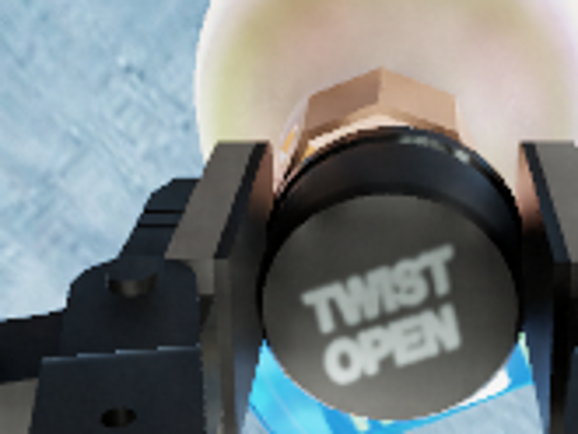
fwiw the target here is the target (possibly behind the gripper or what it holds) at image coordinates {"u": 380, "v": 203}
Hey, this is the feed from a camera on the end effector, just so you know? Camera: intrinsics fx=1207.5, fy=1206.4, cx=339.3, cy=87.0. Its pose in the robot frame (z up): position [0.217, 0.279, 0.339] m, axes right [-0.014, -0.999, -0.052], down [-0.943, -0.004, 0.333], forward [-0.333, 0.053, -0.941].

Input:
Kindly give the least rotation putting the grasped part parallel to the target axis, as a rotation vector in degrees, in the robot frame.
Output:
[0, -1, 0]
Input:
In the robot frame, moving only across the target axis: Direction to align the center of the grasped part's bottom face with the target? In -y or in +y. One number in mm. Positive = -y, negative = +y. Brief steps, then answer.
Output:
Move right ≈ -2.0 mm, along [-0.03, -1.00, 0.00]
Move away from the camera ≈ -4.9 mm, along [-1.00, 0.03, 0.00]
y: -2.0 × -1.0 + -4.9 × 0.03 = 1.9 mm
Final answer: -1.9
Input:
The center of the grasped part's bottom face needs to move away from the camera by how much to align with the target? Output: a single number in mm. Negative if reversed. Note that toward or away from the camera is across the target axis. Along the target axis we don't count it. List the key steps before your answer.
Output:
Leading end at [395, 246], target at [380, 203]
Gap along the axis ≈ 2.0 mm
Pushed straight on, it lands at [395, 238]
Its miss has a component of 34.6 px away from the camera
Scale that way ≈ 7.06 px/mm
Offset = 34.6 / 7.06 = 4.9 mm
Final answer: -4.9
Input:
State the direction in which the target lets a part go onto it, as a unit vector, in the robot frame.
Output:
[0.00, 0.00, -1.00]
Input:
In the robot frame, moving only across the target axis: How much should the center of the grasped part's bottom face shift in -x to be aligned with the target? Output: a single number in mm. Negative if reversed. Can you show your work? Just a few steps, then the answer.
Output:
Move right ≈ -2.0 mm, along [-0.03, -1.00, 0.00]
Move away from the camera ≈ -4.9 mm, along [-1.00, 0.03, 0.00]
x: -2.0 × -0.03 + -4.9 × -1.0 = 5.0 mm
Final answer: -5.0
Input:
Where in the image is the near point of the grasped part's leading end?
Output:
[399, 125]
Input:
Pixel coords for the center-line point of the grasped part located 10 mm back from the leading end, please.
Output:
[394, 283]
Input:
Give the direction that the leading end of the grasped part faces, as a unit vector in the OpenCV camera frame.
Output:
[0.06, -0.32, 0.95]
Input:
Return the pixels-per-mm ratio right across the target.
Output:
7.8
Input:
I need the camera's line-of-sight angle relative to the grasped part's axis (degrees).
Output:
26
